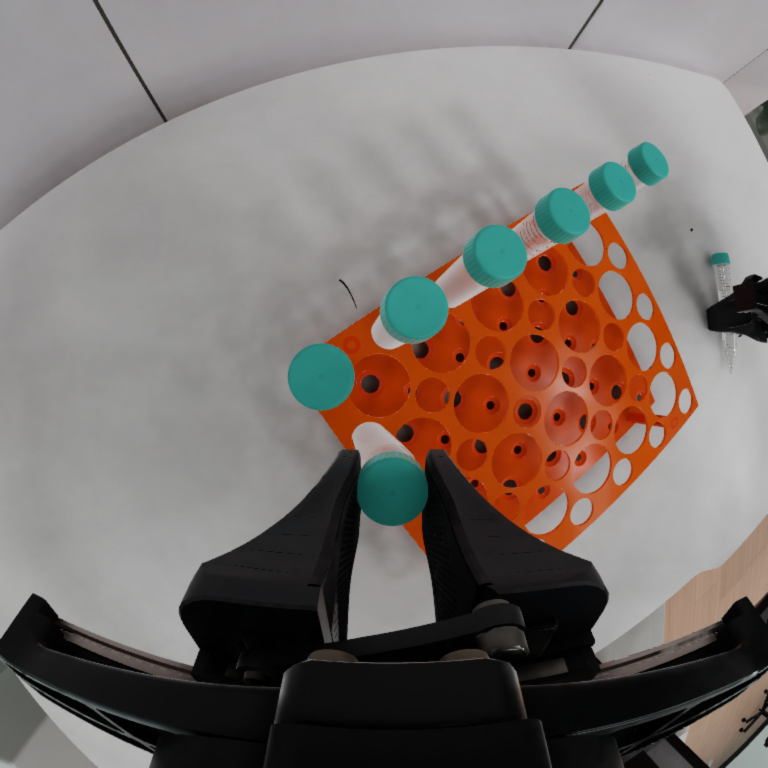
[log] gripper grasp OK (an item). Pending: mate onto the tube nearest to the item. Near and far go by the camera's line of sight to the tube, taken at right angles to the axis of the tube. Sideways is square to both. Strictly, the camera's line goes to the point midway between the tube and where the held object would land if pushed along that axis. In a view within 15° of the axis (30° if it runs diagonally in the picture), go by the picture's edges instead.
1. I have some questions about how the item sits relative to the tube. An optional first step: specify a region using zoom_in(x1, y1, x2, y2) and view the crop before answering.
zoom_in(320, 400, 470, 550)
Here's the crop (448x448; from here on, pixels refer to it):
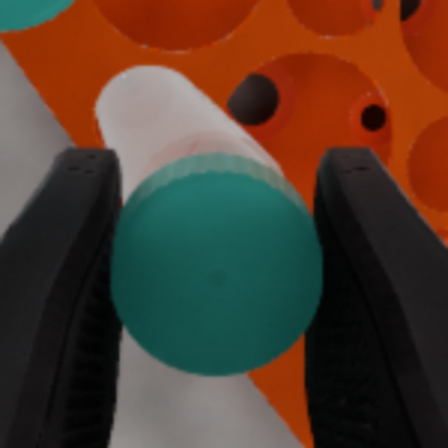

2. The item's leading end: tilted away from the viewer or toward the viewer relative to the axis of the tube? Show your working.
If it were straight, the item would be seen about 18° from end-on
It's seen about 13° from end-on
Its rear end leans 18 - 13 = 5° toward the viewer, so its leading end points away from the viewer
Answer: away

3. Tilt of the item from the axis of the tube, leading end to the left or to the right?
right

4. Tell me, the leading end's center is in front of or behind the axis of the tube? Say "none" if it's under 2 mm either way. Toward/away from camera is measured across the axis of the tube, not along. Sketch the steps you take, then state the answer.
Leading end at (214, 253), tube at (211, 210)
Gap along the axis ≈ 2.4 mm
Pushed straight on, it lands at (211, 247)
Its miss has a component of 32.8 px away from the viewer
Scale that way ≈ 9.15 px/mm
Offset = 32.8 / 9.15 = 3.6 mm
Answer: behind

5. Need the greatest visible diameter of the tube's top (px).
163 px

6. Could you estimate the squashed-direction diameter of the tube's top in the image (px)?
152 px

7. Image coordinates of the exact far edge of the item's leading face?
(261, 341)

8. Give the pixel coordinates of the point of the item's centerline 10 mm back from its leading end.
(216, 277)

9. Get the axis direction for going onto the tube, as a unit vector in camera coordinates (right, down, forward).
[-0.12, -0.02, 0.99]

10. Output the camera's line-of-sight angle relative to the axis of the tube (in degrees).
16°

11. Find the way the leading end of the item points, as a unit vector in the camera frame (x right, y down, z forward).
[0.00, 0.04, 1.00]

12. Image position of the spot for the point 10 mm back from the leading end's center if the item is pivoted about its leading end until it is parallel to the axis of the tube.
(229, 282)
